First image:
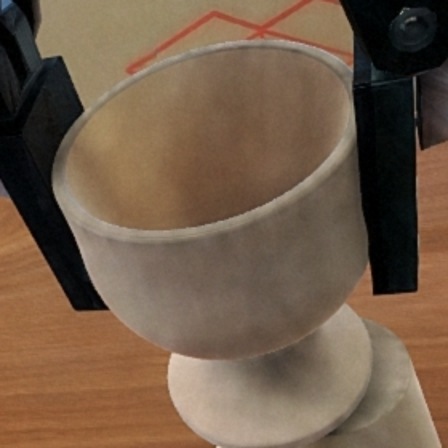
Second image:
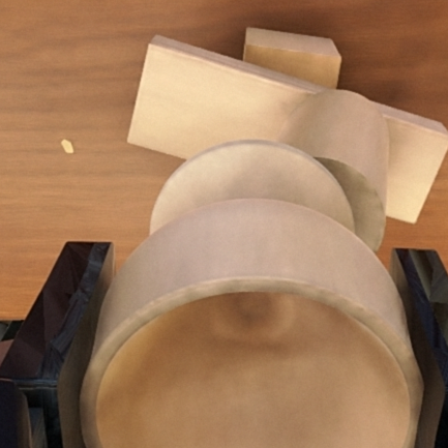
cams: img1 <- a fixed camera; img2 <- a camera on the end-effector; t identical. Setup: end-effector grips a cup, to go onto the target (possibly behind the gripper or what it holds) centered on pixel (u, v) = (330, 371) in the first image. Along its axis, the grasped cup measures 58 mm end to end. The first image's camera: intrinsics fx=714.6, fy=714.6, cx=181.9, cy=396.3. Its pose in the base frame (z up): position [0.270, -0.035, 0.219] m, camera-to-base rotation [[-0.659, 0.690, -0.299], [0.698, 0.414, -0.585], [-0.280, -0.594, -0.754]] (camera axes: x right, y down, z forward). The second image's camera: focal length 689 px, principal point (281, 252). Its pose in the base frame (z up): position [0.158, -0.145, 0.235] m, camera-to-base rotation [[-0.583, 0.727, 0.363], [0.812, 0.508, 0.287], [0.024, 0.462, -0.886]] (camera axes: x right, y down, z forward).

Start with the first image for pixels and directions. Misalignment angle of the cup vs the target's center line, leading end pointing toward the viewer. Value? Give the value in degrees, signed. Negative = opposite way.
-1
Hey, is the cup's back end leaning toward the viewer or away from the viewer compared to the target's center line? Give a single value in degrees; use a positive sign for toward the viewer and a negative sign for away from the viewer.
+1
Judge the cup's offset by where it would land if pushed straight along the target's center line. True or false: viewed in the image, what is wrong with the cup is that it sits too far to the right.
False
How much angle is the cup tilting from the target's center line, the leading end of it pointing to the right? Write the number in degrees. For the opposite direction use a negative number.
-1
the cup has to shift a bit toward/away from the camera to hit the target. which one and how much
toward, 2.7 mm
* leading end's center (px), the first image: (269, 370)
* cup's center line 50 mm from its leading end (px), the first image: (213, 171)
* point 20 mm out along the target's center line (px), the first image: (316, 303)
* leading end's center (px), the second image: (252, 231)
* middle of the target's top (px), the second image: (311, 227)
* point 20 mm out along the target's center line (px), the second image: (318, 274)
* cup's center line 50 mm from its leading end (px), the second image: (255, 390)
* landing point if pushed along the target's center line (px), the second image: (253, 228)
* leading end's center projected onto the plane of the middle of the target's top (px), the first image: (270, 376)
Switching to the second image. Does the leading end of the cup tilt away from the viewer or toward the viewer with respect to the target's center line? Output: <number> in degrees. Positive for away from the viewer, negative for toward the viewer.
-1
